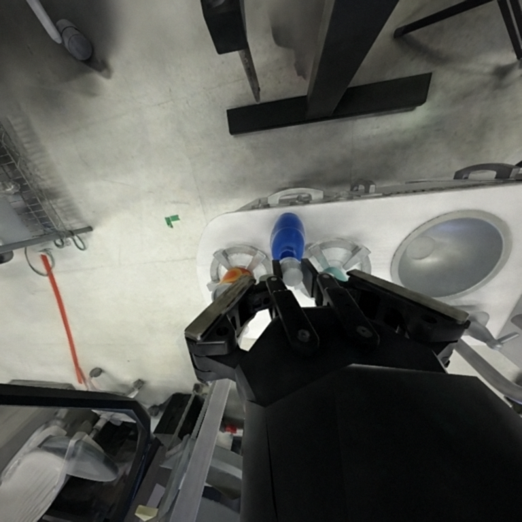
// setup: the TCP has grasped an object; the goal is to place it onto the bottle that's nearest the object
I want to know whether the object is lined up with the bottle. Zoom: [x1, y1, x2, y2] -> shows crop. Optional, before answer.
[220, 210, 320, 310]
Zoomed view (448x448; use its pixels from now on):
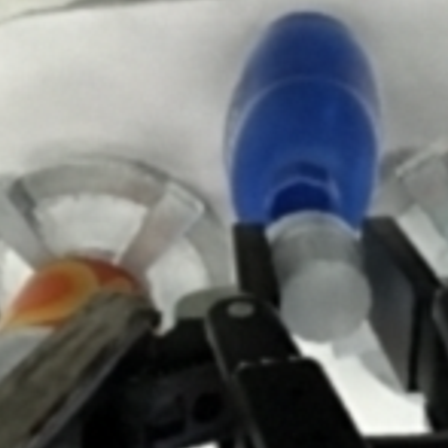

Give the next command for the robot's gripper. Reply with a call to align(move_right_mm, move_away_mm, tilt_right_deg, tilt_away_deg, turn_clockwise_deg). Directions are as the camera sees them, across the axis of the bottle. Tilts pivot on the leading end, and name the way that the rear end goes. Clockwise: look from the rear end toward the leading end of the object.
align(-1.2, -1.8, -9, 5, 0)

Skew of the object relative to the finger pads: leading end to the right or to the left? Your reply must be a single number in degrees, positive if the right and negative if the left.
1

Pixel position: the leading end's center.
(307, 261)

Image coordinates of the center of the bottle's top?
(301, 210)

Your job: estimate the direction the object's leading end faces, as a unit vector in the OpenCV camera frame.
[-0.01, -0.32, 0.95]

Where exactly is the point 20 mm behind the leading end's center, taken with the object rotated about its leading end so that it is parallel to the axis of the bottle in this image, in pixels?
(308, 304)

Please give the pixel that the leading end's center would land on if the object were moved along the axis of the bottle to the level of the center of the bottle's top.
(306, 217)
